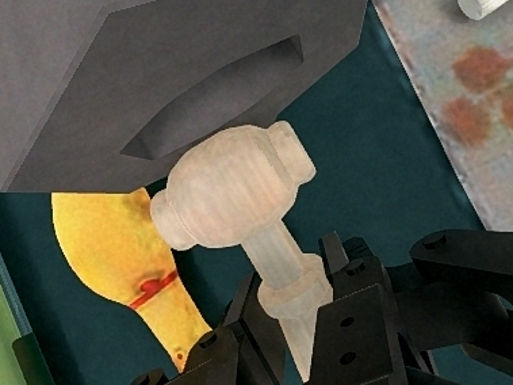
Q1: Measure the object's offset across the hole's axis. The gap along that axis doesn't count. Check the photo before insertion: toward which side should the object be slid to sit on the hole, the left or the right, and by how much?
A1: The right, 8 mm
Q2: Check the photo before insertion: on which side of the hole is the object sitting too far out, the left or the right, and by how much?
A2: The left, 8 mm
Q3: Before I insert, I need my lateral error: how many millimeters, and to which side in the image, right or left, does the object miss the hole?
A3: 8 mm, left
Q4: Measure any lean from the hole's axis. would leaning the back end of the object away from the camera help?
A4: no
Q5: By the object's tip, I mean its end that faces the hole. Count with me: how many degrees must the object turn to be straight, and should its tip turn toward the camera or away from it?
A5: 21 degrees, away from the camera.
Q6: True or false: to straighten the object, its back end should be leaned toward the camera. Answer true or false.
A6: true
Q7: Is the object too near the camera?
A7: No
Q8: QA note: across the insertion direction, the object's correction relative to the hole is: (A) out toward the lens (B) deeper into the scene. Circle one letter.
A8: A
